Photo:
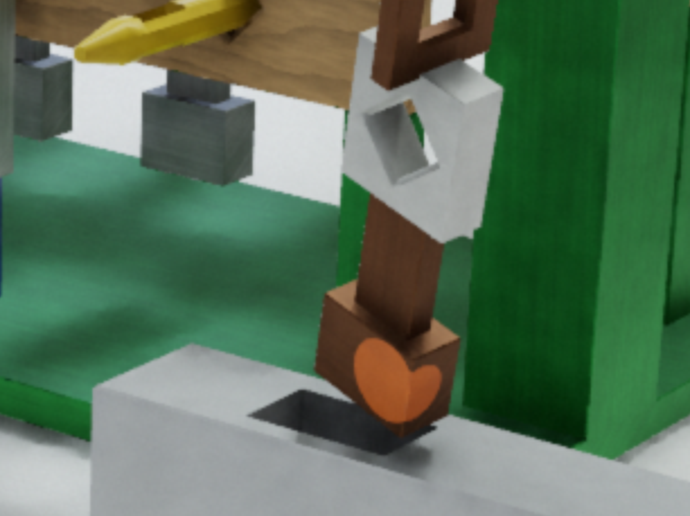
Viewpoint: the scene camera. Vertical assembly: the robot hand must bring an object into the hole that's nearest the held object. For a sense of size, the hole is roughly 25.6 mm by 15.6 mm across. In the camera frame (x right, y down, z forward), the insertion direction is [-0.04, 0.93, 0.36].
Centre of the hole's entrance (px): [342, 421]
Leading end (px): [380, 393]
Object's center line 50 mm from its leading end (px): [422, 119]
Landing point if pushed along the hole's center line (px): [378, 435]
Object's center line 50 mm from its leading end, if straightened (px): [397, 75]
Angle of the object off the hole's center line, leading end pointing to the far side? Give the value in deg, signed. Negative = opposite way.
17
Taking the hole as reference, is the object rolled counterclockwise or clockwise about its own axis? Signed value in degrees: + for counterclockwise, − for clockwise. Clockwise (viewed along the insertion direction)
-13
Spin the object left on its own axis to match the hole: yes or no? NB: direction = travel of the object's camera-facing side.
No
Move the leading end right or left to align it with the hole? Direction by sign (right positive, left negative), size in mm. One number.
-5.6
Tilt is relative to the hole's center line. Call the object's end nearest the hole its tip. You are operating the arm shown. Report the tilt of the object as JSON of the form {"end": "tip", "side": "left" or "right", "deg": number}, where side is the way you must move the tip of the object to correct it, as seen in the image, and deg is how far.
{"end": "tip", "side": "right", "deg": 4}
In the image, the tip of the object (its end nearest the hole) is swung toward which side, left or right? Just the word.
left
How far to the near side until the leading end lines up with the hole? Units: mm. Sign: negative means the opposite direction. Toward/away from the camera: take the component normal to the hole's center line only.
-5.0
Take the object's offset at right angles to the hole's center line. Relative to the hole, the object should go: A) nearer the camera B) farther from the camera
B
